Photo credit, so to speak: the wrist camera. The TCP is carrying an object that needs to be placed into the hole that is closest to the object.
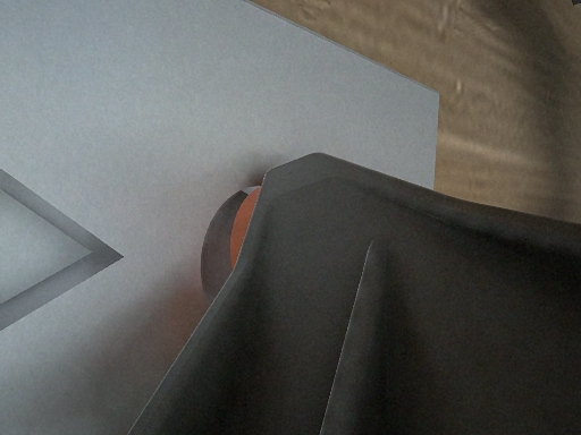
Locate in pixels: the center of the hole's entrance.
[258, 260]

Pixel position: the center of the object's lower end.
[274, 248]

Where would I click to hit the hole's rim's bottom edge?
[250, 334]

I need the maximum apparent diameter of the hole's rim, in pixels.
148 px

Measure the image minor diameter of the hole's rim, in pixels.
105 px

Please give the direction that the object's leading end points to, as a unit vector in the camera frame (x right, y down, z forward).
[-0.80, 0.02, 0.60]

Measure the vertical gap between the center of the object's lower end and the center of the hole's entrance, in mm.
2.8 mm

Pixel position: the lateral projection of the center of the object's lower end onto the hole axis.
[268, 261]

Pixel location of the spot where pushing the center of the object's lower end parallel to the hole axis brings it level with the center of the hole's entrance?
[264, 247]

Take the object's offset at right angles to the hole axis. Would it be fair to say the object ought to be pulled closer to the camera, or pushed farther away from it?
pulled

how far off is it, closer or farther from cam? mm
farther, 1.4 mm

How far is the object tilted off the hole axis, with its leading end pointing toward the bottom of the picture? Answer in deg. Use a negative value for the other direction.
+3.6

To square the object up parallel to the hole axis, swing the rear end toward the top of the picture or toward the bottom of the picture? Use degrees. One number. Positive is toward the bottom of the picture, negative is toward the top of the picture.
+3.6

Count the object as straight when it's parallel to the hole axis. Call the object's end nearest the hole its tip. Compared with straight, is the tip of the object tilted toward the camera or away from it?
The tip is tilted 4.7° toward the camera.

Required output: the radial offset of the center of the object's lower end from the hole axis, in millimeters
3.2 mm
